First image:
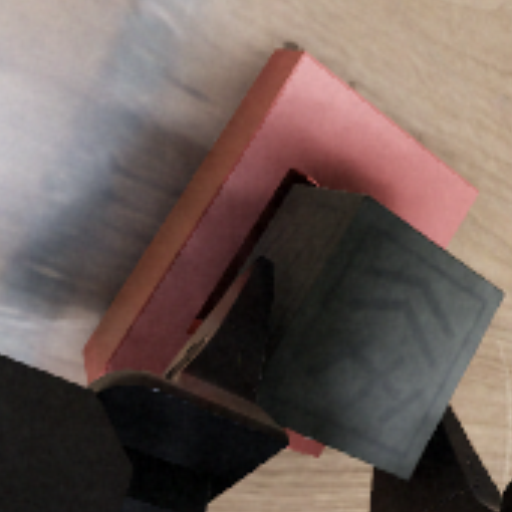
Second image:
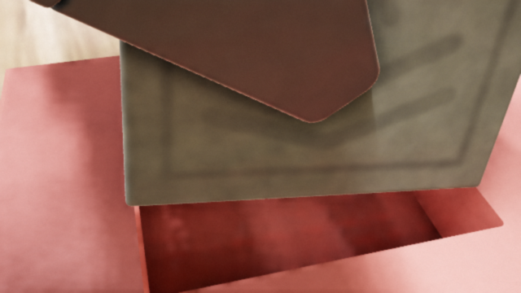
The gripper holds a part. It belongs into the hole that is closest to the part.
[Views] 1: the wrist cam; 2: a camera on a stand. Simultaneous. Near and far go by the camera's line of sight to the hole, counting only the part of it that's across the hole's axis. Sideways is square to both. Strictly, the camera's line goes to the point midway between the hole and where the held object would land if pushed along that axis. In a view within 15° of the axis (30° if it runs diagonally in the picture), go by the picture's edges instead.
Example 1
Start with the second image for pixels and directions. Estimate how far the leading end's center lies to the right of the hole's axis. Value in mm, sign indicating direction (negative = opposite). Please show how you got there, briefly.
Leading end at [275, 115], hole at [286, 147]
Gap along the axis ≈ 7.7 mm
Pushed straight in, it lands at [274, 146]
Its miss has a component of 11.9 px left
Scale that way ≈ 5.07 px/mm
Offset = 11.9 / 5.07 = 2.3 mm
So: -2.3
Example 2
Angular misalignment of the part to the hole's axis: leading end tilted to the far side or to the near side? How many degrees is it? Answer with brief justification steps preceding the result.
If it were straight, the part would be seen about 53° from end-on
It's seen about 62° from end-on
Its tail end leans 62 - 53 = 9° to the far side, so its leading end points to the near side
So: Near side, 9°
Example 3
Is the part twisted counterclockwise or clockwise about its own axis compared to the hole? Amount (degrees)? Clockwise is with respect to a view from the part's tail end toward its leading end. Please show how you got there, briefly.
Across its leading end, its midline runs from [123, 118] to [410, 112]
Matched to the hole, that would run from [123, 121] to [407, 109]
So it's rolled about 2° clockwise
So: Clockwise, 2°
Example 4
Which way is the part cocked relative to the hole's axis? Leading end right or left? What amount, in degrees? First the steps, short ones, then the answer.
Leading end at [275, 115]
10 mm back along its center line: [282, 66]
If it were straight, that would be at [277, 70]
The difference has a component of 4.3 px right
At about 5.62 px/mm, that's 4.3 / 5.62 = 0.8 mm
Its tail end leans asin(0.8 / 10) = 5° that way, so its leading end points left
So: Left, 5°
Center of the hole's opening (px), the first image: [309, 284]
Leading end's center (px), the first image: [313, 297]
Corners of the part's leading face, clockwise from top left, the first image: [294, 182], [411, 262], [330, 405], [195, 340]
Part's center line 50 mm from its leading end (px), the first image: [385, 342]
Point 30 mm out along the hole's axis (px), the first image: [349, 321]
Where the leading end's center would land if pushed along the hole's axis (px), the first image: [303, 289]
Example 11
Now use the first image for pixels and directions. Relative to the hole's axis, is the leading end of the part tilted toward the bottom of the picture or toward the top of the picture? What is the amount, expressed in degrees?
Down, 5°
